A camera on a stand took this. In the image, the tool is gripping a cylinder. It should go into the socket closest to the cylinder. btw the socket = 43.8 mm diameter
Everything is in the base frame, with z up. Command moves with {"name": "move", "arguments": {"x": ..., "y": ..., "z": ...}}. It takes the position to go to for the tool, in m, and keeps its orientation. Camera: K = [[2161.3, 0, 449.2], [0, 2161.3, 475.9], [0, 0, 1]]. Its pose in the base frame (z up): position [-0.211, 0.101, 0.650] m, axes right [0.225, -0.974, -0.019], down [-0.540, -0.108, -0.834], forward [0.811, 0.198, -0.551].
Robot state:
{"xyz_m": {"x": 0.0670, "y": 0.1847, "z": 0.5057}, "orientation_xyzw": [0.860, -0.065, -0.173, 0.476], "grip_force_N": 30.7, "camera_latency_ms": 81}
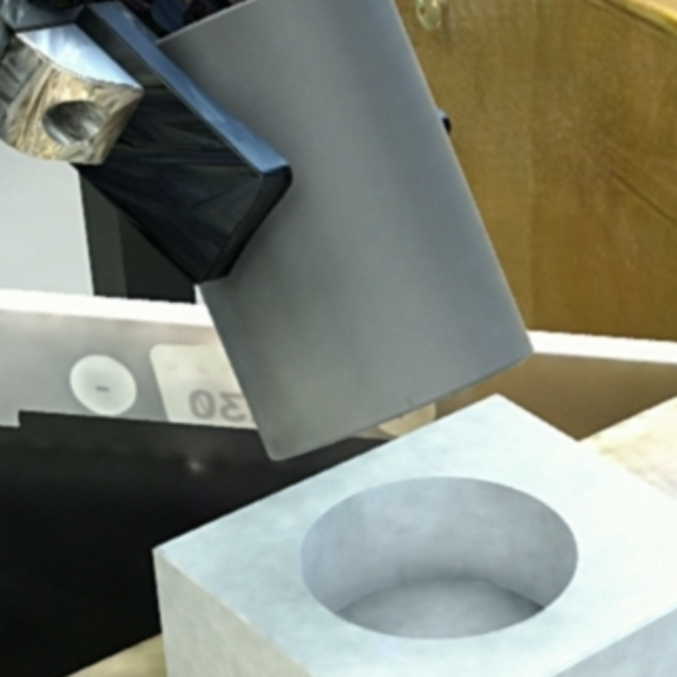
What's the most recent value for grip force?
30.7 N
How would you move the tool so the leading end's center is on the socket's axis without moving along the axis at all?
{"name": "move", "arguments": {"x": 0.0665, "y": 0.1797, "z": 0.5057}}
